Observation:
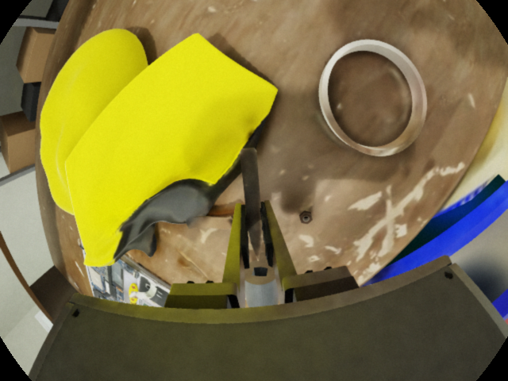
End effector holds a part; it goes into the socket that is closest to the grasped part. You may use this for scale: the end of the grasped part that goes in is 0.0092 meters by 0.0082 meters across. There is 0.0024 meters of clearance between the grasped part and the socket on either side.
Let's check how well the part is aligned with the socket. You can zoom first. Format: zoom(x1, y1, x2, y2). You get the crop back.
zoom(200, 210, 300, 310)
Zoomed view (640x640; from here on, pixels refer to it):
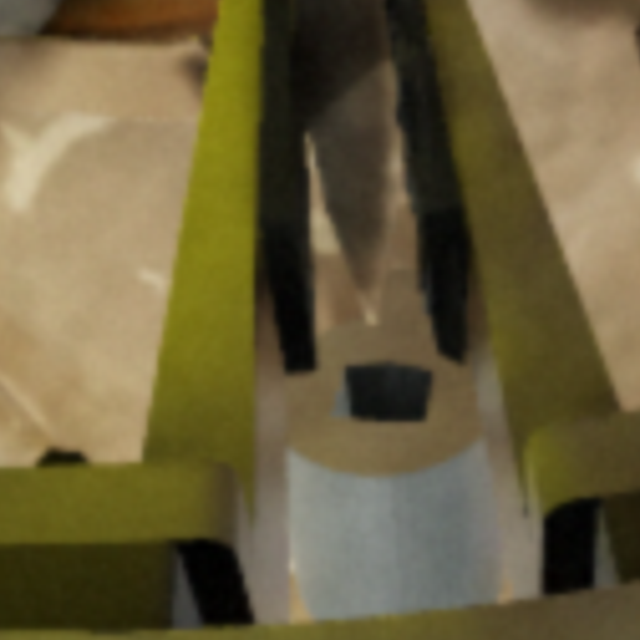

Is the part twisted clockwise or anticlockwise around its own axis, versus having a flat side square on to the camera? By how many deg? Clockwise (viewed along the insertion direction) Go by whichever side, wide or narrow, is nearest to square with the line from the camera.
Hard to tell from this view: somewhere between 7 deg clockwise and 22 deg anticlockwise. A closer look or another angle would help.
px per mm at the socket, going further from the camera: 4.5
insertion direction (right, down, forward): [0.08, 0.93, 0.35]
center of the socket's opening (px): (384, 391)

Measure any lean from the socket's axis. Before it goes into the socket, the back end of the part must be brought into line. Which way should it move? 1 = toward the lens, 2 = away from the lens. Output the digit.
2

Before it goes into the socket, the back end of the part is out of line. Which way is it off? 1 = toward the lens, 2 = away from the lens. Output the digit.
1

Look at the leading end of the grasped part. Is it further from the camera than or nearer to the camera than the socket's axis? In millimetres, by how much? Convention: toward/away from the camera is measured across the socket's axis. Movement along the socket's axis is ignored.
1.8 mm further

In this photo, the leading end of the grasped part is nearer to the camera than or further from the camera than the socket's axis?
further
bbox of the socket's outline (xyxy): [332, 362, 433, 421]
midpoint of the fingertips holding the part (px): (344, 23)
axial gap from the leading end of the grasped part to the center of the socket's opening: 16.9 mm

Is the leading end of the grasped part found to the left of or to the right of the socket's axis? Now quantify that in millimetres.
0.7 mm left

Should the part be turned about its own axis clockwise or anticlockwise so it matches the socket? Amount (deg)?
Hard to tell from this view: somewhere between 16 deg clockwise and 13 deg anticlockwise. A closer look or another angle would help.

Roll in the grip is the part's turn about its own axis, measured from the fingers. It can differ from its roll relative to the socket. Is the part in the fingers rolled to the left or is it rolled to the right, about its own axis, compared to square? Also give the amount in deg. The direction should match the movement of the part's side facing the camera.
Can't tell exactly from this view: probably between 25 deg left and 4 deg right. A closer look or another angle would help.
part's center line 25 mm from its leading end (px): (360, 192)
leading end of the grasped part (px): (370, 300)
